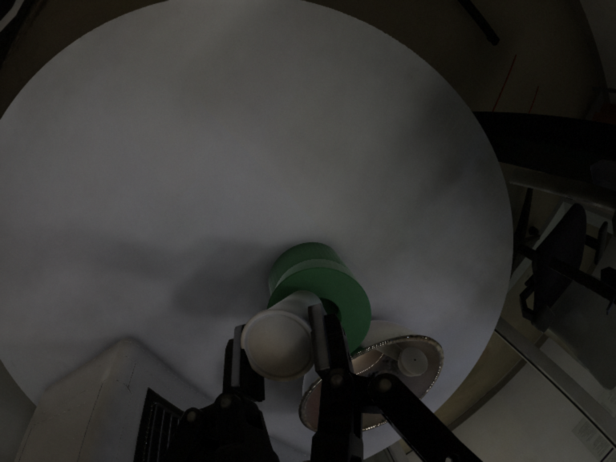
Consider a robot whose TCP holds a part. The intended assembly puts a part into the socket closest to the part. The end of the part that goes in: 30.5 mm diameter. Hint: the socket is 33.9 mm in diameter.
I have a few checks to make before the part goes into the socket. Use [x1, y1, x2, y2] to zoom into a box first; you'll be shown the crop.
[230, 250, 390, 410]
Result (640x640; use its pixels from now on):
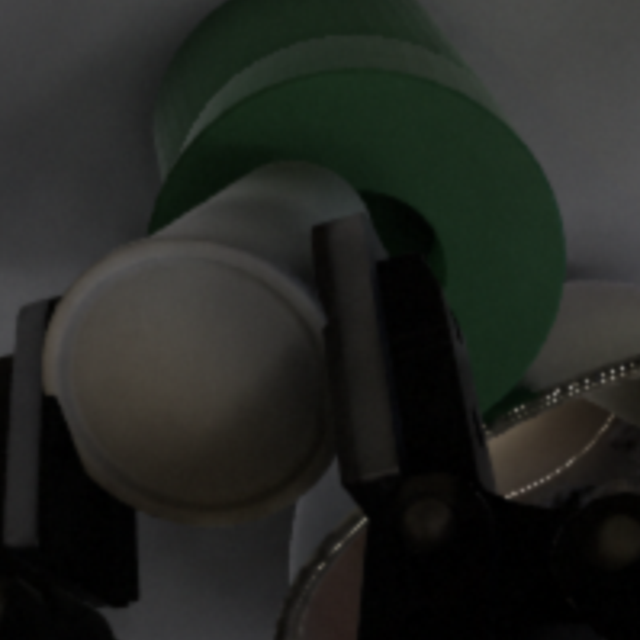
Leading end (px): [294, 236]
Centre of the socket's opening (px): [356, 275]
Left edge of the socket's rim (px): [264, 273]
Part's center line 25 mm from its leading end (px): [270, 272]
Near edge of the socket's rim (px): [358, 190]
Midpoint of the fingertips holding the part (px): [214, 298]
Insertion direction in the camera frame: [0.02, -0.06, 1.00]
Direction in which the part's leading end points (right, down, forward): [0.14, 0.05, 0.99]
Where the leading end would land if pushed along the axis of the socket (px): [295, 230]
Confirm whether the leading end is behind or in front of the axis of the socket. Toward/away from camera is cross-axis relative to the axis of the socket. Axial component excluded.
In front
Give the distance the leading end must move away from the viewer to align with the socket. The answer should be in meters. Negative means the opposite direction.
0.009
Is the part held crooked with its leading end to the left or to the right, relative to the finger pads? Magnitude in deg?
Right, 1.0°
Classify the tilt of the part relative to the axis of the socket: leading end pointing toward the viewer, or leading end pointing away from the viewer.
Away
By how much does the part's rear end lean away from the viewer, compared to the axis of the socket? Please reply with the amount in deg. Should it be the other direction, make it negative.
-6.3
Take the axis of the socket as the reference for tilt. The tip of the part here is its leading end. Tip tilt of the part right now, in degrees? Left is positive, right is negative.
-6.9°
